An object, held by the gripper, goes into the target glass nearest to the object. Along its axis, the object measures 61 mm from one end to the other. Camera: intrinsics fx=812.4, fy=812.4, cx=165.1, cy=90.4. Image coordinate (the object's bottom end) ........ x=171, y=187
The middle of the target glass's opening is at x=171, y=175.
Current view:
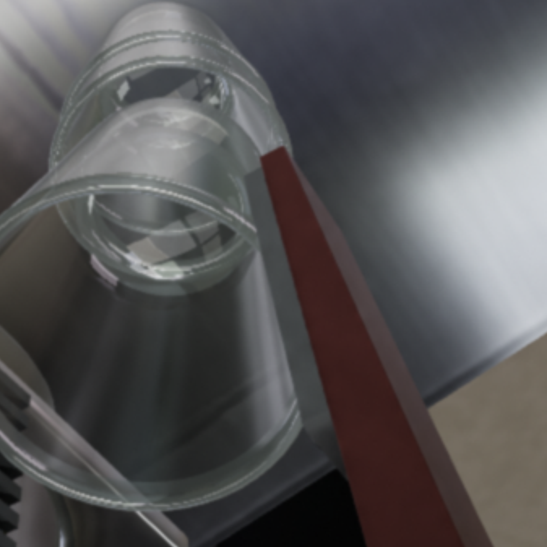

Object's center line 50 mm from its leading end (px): x=138, y=319
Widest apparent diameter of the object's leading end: 193 px
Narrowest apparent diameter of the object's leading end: 177 px
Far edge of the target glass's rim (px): x=177, y=274
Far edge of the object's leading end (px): x=176, y=274
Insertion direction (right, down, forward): [-0.02, -0.32, 0.95]
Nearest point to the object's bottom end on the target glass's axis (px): x=172, y=184
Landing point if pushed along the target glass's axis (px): x=171, y=178

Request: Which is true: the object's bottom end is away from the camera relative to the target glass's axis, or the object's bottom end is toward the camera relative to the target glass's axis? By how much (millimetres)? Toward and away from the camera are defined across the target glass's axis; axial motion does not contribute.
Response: Away, 0.7 mm

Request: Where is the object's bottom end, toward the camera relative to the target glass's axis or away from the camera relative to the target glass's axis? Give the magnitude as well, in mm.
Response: Away, 0.7 mm

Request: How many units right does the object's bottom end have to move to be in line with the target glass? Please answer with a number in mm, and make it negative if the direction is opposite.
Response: 0.2

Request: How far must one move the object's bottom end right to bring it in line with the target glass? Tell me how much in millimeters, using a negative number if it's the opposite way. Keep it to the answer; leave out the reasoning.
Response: 0.2

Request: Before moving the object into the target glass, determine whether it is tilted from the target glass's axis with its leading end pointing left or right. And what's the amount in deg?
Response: Right, 7 degrees

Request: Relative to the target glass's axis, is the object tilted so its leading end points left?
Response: No

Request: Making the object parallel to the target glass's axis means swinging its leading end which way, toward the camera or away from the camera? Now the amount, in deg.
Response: Toward, 3 degrees

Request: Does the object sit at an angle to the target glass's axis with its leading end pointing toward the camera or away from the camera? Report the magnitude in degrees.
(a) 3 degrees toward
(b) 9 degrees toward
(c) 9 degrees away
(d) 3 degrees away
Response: d
